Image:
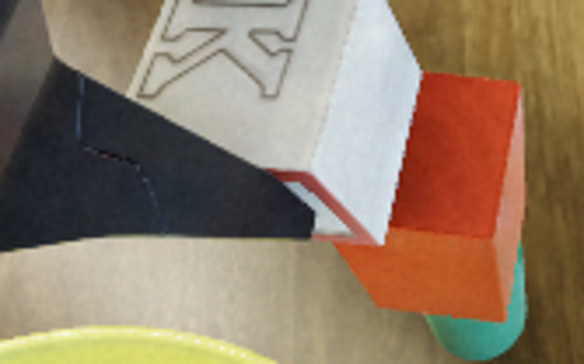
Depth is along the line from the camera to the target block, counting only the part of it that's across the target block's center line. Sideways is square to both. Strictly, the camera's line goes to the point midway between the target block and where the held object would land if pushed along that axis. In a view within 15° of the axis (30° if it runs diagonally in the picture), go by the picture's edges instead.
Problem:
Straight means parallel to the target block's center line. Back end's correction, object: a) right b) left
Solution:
a
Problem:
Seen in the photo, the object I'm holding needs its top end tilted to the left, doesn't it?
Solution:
No
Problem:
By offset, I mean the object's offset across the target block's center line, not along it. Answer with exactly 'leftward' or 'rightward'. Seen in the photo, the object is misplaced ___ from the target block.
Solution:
leftward
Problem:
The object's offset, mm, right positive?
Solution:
-15.4 mm
